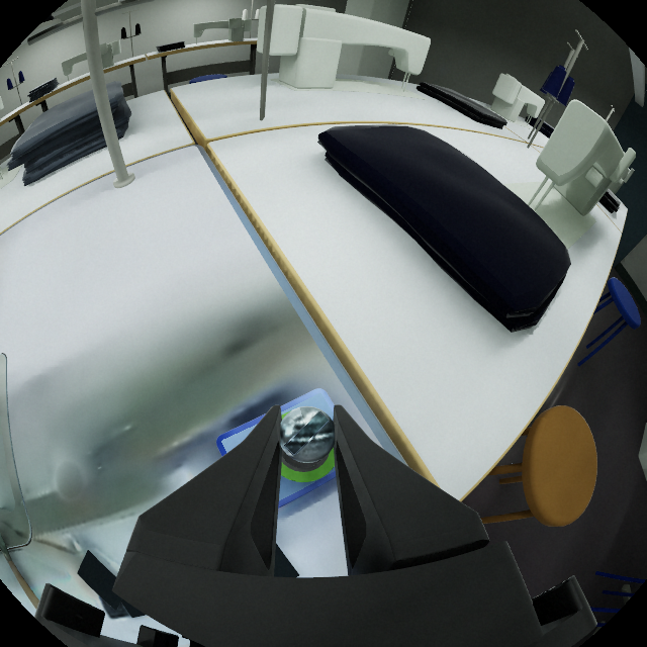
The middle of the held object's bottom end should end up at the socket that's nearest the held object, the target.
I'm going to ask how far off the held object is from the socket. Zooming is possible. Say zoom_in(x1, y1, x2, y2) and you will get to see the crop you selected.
zoom_in(230, 380, 340, 490)
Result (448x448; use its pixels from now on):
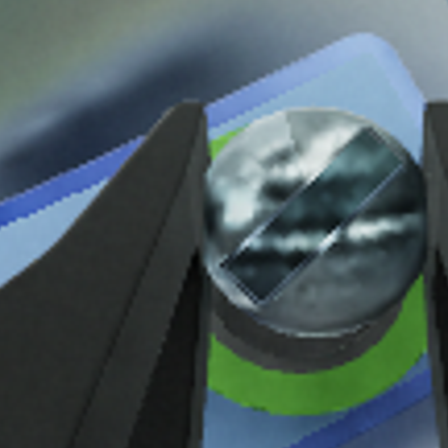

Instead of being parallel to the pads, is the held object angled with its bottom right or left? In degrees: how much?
0 deg

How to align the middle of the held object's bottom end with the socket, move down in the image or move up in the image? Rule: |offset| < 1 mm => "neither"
down

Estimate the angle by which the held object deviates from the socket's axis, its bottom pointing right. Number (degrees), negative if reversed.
5
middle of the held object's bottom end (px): (315, 229)
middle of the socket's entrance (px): (298, 264)
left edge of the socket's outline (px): (199, 260)
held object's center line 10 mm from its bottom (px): (315, 217)
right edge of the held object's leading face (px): (426, 230)
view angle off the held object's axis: 7 deg
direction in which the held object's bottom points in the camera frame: [-0.05, 0.49, 0.87]
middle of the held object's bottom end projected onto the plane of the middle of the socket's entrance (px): (299, 251)
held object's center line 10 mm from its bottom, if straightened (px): (324, 216)
